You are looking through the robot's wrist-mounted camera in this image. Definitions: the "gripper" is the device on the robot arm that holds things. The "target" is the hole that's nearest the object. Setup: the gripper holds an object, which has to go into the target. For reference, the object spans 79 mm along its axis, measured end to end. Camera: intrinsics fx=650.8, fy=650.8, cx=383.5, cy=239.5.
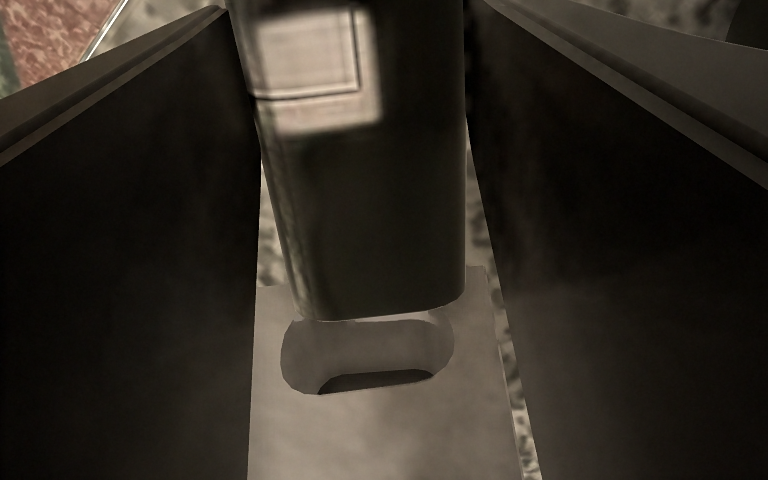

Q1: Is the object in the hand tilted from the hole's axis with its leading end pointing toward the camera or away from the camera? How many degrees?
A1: Toward, 19°
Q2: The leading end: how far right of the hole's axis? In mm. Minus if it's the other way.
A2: 3
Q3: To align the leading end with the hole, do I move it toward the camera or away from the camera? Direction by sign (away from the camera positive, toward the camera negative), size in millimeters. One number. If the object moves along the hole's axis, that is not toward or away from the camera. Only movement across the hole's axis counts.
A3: 0
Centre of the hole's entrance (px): (366, 343)
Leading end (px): (379, 292)
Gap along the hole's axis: 14 mm
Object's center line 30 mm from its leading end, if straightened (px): (355, 144)
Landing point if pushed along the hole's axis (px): (387, 337)
